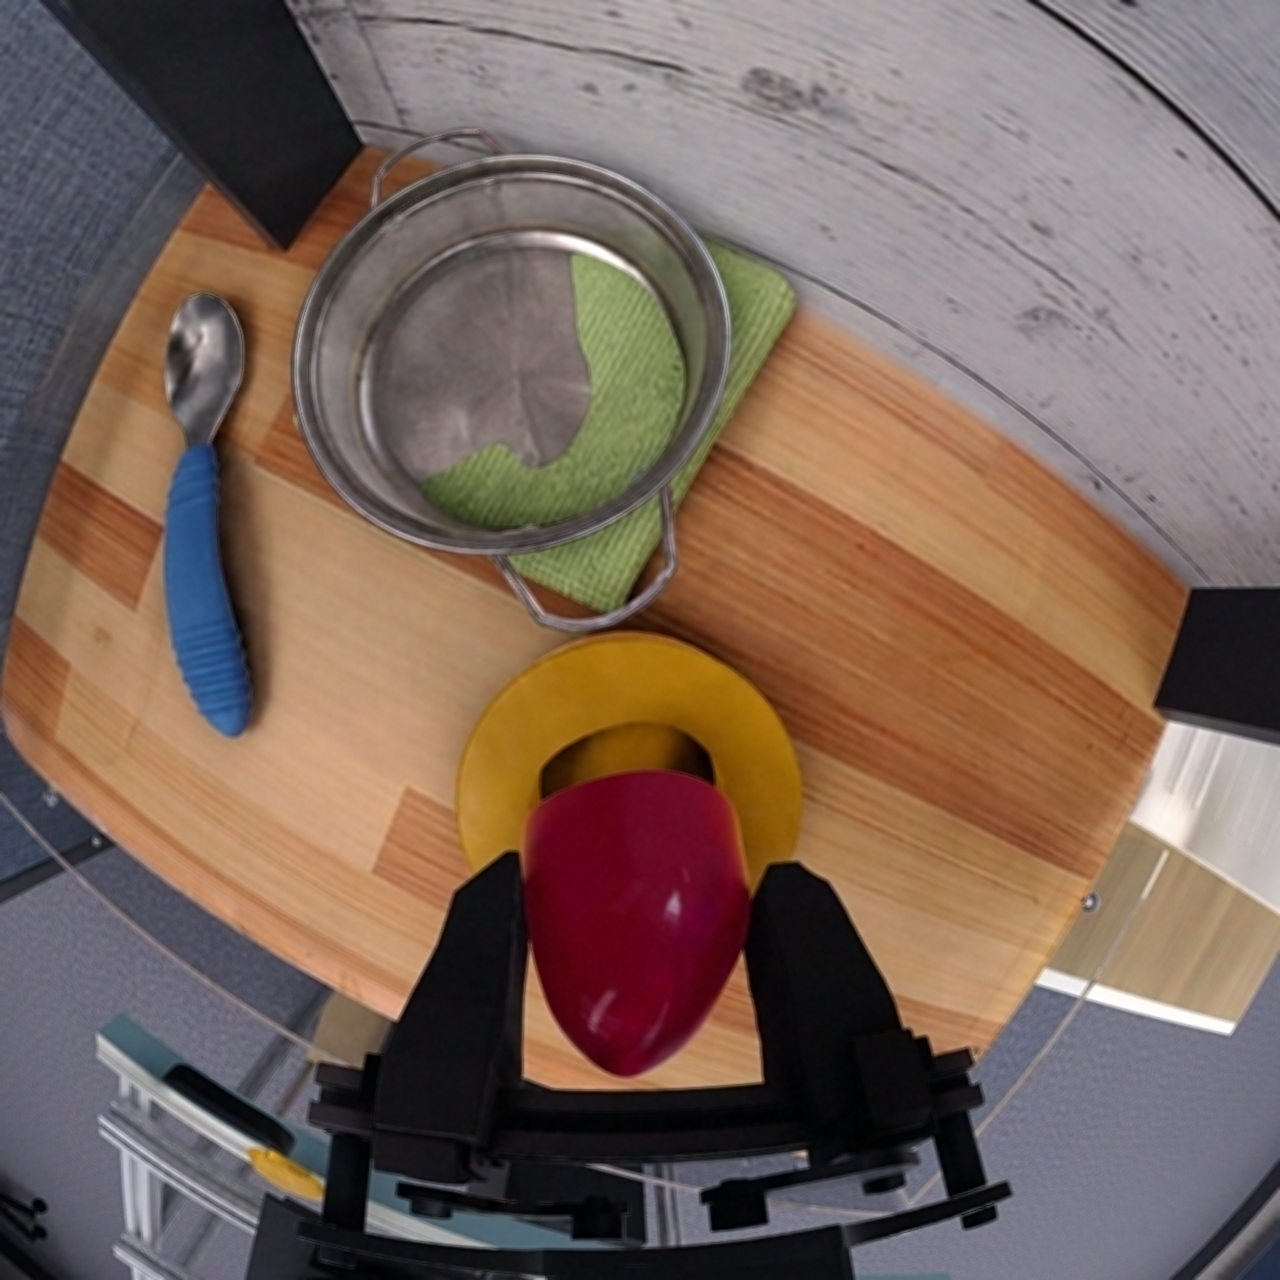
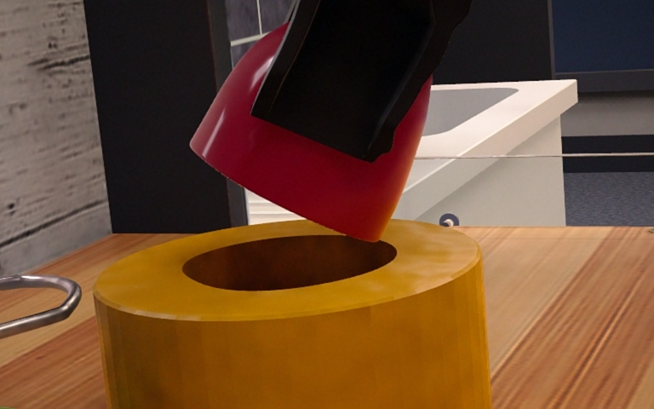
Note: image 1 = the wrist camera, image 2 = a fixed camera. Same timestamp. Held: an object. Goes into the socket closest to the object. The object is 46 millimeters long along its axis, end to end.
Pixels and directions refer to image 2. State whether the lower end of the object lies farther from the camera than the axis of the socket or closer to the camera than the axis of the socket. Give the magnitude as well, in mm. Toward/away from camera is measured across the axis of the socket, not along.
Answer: farther, 0.2 mm
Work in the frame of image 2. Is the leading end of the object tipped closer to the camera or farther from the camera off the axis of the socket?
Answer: closer
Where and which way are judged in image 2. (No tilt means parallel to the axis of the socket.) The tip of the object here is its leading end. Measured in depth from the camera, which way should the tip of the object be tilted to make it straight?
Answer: Away from the camera
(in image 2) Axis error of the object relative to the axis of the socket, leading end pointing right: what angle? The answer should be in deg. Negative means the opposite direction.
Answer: -32
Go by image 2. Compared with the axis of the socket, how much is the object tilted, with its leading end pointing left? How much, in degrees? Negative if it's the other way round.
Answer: 32
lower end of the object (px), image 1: (632, 839)
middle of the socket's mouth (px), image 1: (629, 816)
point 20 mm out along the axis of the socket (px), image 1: (631, 850)
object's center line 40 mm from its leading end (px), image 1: (643, 1033)
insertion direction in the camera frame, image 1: [-0.03, -0.05, 1.00]
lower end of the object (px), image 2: (281, 192)
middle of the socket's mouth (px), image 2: (287, 260)
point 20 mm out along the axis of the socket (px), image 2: (277, 161)
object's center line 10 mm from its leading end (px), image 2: (304, 146)
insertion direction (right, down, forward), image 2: [0.09, 0.98, 0.20]
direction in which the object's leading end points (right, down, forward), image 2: [-0.45, 0.89, 0.11]
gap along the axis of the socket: 13.7 mm
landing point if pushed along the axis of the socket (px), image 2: (288, 260)
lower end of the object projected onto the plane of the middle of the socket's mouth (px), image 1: (630, 817)
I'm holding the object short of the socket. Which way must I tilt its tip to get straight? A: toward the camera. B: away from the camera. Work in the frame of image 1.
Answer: B
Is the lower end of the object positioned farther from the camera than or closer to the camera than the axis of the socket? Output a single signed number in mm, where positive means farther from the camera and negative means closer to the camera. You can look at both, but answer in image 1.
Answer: 0.3
